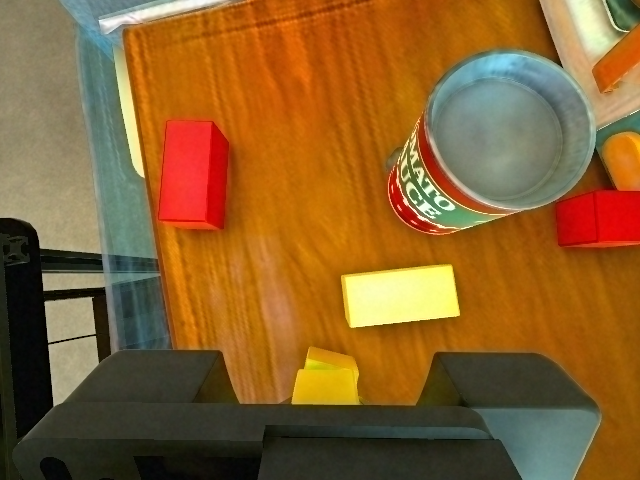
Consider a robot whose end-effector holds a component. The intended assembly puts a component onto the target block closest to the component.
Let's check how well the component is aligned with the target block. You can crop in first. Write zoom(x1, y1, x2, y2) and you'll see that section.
zoom(270, 330, 400, 460)
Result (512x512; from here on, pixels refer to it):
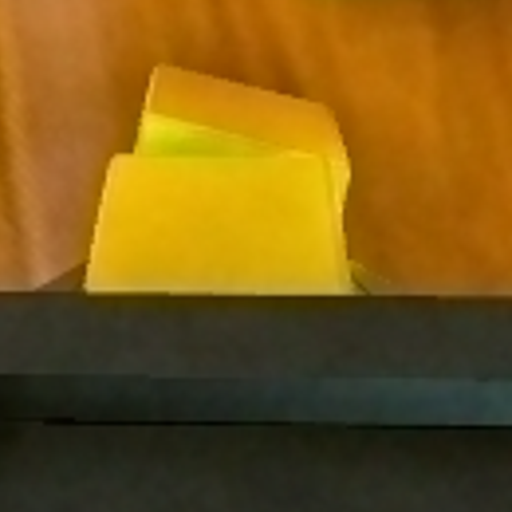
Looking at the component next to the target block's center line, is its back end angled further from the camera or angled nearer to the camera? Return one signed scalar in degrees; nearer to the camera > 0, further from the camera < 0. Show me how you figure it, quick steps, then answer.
If it were straight, the component would be seen about 21° from end-on
It's seen about 34° from end-on
Its back end leans 34 - 21 = 13° further from the camera, so its leading end points nearer to the camera
Answer: -13
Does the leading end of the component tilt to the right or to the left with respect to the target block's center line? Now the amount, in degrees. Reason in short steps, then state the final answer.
Leading end at (222, 261)
10 mm back along its center line: (222, 312)
If it were straight, that would be at (222, 294)
The difference has a component of 0.0 px to the right
At about 8.18 px/mm, that's 0.0 / 8.18 = 0.0 mm
Its back end leans asin(0.0 / 10) = 0° that way
Answer: 0°
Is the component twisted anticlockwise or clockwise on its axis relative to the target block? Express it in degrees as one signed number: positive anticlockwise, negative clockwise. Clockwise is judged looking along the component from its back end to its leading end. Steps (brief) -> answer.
Across its leading end, its midline runs from (111, 260) to (333, 261)
Matched to the target block, that would run from (113, 236) to (329, 285)
So it's rolled about 14° anticlockwise
Answer: 14
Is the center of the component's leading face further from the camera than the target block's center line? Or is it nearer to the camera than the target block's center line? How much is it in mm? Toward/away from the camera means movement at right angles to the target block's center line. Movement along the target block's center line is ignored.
Nearer, 0.2 mm
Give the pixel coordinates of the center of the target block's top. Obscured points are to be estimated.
(223, 247)
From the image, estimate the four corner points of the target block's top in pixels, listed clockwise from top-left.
(142, 110), (354, 163), (307, 388), (91, 332)
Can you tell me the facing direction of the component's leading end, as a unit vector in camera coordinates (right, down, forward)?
[0.02, -0.11, 0.99]
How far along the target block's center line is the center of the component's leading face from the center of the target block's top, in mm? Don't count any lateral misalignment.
5.1 mm
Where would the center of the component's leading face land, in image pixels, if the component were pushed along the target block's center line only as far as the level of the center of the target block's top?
(222, 246)
